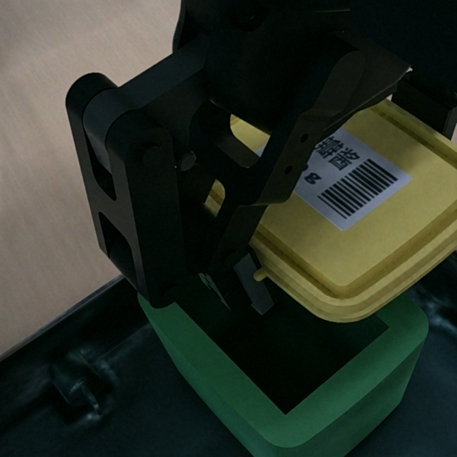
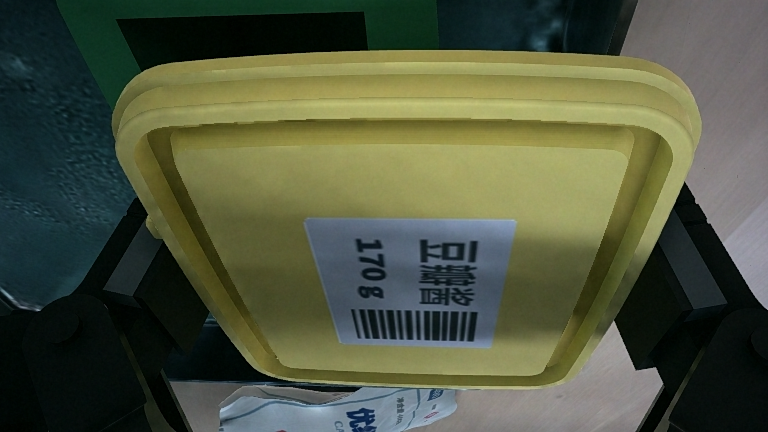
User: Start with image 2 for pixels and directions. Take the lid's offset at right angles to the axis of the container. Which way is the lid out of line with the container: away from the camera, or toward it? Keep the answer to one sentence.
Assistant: It is out of line toward the camera.
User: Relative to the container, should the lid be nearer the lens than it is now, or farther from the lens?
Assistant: Farther
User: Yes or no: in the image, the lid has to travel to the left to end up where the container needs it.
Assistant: Yes
